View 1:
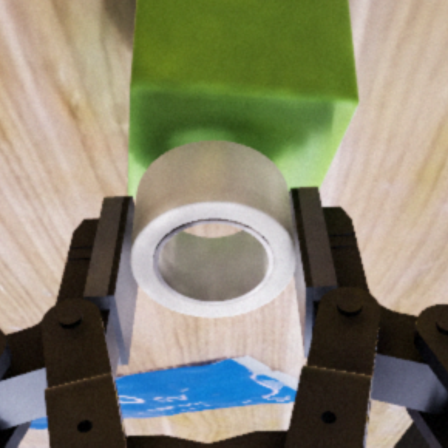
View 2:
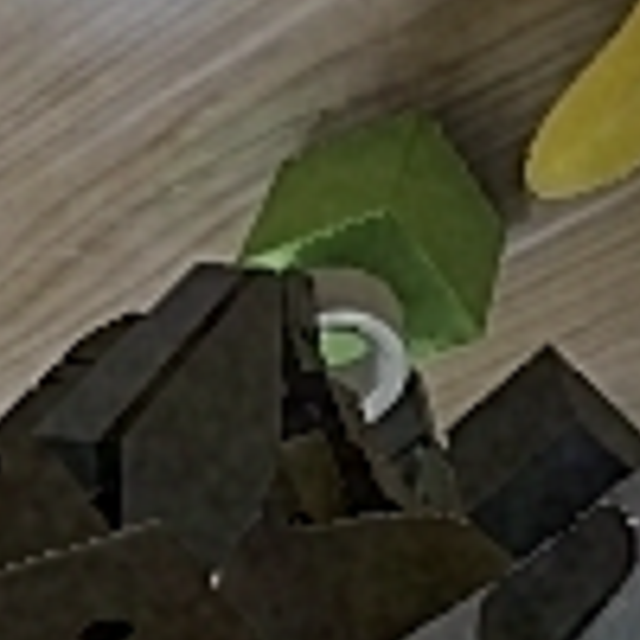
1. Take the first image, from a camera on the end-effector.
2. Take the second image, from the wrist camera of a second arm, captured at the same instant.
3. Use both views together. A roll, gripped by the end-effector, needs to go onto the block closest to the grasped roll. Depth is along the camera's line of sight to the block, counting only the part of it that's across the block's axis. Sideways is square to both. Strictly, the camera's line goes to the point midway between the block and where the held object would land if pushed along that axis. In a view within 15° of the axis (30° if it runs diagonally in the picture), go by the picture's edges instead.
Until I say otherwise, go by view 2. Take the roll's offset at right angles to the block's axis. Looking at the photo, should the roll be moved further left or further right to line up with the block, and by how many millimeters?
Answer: Further right, 5.7 mm
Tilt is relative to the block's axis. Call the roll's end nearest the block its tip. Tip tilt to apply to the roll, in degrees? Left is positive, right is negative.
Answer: -13°
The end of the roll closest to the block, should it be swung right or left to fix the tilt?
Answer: It should be swung right.
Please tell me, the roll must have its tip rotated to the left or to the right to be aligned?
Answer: To the right.
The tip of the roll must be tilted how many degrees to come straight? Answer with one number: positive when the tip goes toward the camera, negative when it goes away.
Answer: +15°
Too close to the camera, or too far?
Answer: Too close.
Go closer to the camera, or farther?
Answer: Farther.
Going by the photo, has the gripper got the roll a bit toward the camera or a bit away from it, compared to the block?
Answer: A bit toward the camera, 0.9 mm.
